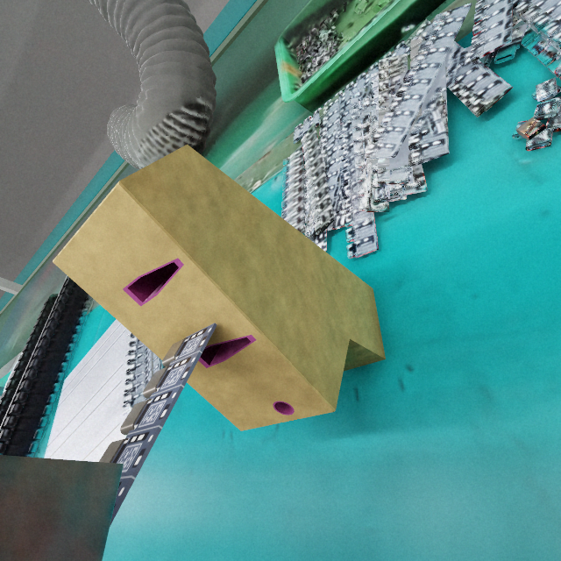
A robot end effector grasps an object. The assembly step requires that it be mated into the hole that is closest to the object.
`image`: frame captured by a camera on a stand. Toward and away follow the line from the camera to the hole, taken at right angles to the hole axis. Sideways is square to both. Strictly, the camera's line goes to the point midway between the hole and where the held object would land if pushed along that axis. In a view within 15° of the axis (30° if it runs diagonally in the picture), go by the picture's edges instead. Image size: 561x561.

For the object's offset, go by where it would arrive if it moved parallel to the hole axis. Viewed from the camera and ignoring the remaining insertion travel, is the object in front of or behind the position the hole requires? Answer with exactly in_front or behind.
in_front
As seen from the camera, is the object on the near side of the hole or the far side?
near
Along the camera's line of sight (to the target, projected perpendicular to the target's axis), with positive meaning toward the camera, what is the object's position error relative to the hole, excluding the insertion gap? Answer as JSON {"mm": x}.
{"mm": 0.9}
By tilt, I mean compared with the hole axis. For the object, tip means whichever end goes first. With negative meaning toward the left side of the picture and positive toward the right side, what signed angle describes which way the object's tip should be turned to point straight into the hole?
+4°
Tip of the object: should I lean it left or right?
Right.
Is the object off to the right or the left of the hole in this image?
The left
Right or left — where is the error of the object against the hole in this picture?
Left
